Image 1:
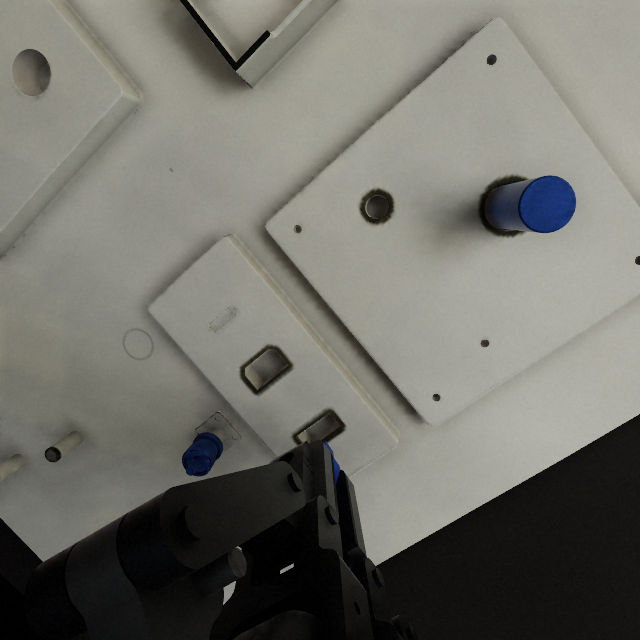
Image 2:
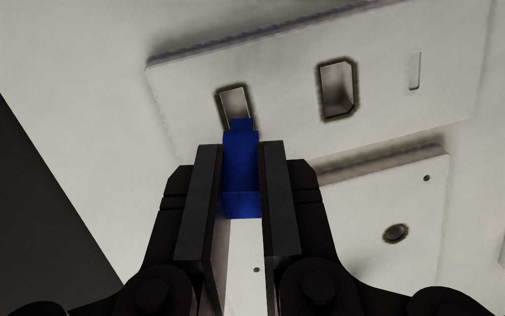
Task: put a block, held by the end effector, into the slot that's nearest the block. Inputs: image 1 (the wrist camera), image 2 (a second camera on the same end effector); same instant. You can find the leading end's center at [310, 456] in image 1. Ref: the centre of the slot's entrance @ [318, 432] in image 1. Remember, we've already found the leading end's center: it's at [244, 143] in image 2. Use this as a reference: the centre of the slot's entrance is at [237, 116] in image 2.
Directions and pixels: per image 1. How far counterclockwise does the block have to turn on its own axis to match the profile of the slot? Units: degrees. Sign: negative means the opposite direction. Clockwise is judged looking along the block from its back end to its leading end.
8

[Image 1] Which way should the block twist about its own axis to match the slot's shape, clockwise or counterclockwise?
Counterclockwise

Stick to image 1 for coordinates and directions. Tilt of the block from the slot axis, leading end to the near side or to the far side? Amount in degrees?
0°
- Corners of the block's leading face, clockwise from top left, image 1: [287, 461], [325, 440], [333, 451], [296, 472]
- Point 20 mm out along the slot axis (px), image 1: [310, 455]
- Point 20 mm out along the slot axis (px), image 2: [244, 142]
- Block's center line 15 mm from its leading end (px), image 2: [243, 175]
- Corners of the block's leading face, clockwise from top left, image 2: [230, 118], [252, 117], [256, 165], [236, 166]
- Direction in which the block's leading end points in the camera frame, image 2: [-0.01, -0.62, 0.79]
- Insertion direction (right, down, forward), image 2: [-0.14, -0.51, 0.85]
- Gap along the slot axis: 20 mm
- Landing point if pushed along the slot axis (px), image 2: [237, 116]
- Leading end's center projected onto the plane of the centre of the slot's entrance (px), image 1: [318, 432]

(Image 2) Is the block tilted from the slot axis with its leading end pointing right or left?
Right

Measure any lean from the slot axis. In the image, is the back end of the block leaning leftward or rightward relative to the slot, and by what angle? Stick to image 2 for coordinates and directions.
Leftward, 9°
